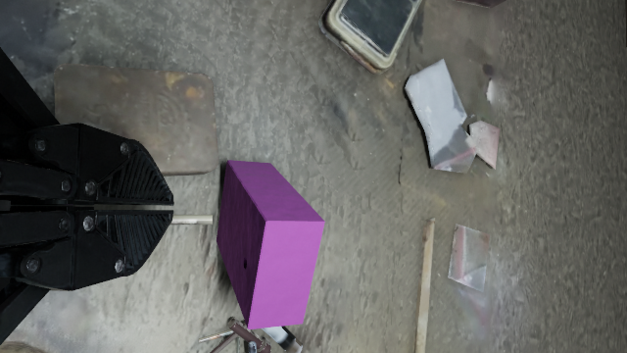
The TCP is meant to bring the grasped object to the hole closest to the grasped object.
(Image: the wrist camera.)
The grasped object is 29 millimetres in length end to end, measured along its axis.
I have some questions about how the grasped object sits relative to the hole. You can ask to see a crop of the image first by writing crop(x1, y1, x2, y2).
crop(130, 120, 300, 290)
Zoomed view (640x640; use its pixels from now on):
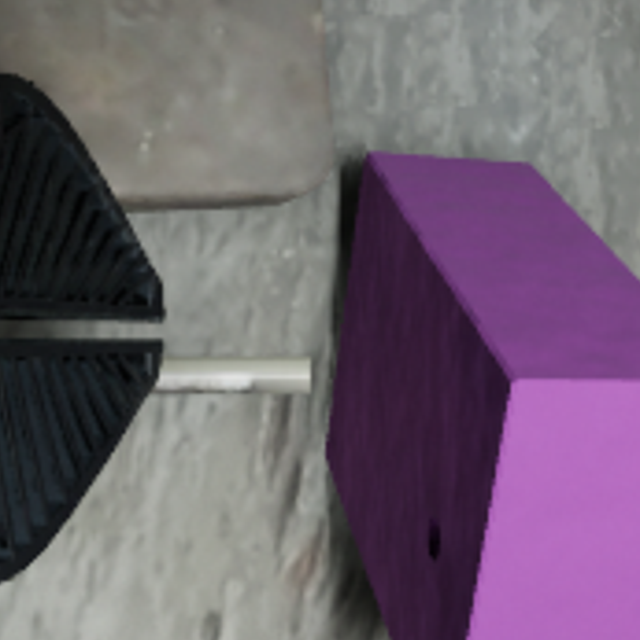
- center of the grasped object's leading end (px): (310, 375)
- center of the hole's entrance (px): (434, 538)
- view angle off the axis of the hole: 74.4°
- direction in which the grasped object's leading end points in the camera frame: [0.97, 0.02, 0.24]
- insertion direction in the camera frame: [0.90, 0.06, 0.42]
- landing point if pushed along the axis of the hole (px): (435, 376)
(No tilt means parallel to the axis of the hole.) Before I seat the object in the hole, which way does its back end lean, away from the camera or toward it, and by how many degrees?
Away from the camera, by 11.5 degrees.
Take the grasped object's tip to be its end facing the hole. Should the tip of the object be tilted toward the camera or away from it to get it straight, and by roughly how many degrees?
Away from the camera, 11.5°
